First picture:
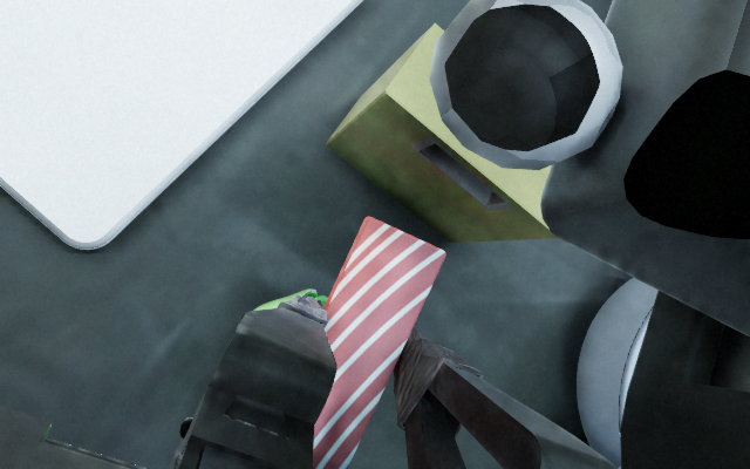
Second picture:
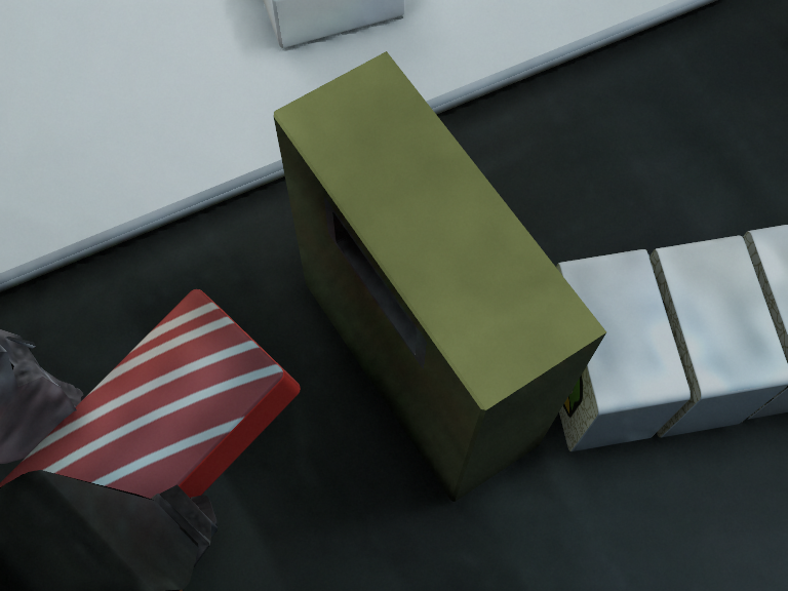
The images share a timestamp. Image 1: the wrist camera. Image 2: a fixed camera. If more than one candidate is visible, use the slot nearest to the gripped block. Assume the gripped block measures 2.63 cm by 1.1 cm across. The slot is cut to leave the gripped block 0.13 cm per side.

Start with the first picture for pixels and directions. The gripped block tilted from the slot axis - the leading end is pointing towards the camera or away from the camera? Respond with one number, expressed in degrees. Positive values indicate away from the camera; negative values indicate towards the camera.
-13
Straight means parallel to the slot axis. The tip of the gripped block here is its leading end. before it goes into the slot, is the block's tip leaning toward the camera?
yes
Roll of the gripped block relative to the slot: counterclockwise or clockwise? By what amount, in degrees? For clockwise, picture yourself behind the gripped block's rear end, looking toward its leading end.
7 deg counterclockwise
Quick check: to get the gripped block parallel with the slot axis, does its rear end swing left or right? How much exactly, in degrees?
9 deg left
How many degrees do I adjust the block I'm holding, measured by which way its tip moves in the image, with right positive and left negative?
9°
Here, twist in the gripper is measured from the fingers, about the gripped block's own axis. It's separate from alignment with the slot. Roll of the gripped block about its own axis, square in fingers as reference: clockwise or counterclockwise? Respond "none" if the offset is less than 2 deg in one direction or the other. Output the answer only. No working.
Counterclockwise
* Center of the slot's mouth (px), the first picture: (461, 176)
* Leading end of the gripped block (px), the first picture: (406, 233)
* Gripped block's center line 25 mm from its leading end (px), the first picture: (372, 306)
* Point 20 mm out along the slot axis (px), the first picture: (426, 227)
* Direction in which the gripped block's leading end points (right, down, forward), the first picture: [0.42, -0.91, -0.02]
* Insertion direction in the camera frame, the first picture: [0.56, -0.80, 0.20]
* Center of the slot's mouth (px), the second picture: (374, 283)
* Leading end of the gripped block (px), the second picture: (250, 337)
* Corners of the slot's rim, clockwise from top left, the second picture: (332, 210), (417, 330), (415, 355), (335, 242)
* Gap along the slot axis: 25.2 mm
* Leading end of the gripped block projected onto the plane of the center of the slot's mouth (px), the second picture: (363, 270)
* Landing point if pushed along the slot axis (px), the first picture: (450, 168)
